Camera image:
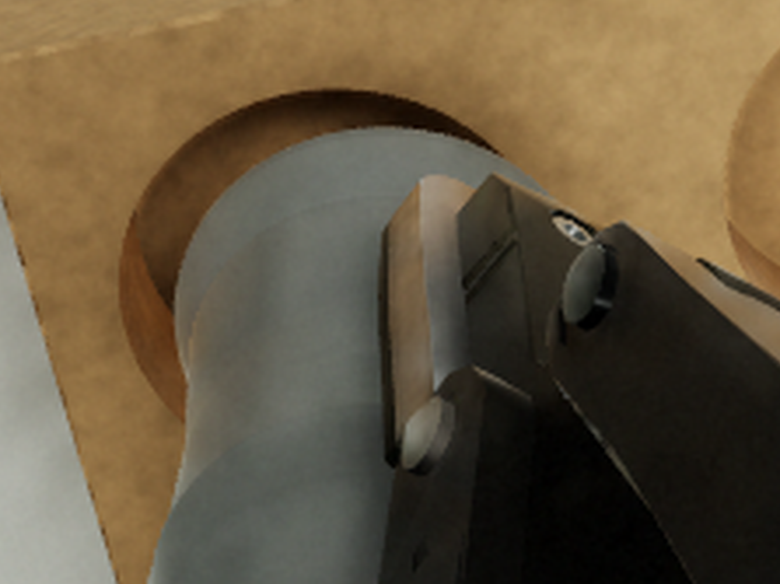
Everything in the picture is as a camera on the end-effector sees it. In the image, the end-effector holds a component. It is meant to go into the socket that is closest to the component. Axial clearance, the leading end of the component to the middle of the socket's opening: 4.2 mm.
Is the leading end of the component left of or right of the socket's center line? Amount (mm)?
right, 5 mm
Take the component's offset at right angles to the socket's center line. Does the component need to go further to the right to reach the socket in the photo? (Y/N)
N
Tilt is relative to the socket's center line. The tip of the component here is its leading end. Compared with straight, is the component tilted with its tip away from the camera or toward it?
It's tilted with its tip toward the camera.
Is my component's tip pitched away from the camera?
No.
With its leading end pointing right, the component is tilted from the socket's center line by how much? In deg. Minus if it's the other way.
1
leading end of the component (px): (387, 313)
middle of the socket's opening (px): (337, 292)
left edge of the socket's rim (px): (118, 291)
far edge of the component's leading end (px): (388, 488)
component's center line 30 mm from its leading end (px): (384, 498)
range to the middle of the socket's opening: 21.0 cm
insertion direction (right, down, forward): [0.04, -0.30, 0.95]
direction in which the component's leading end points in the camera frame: [0.07, -0.36, 0.93]
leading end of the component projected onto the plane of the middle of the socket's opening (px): (386, 293)
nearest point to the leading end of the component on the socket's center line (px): (337, 312)
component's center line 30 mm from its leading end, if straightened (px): (393, 482)
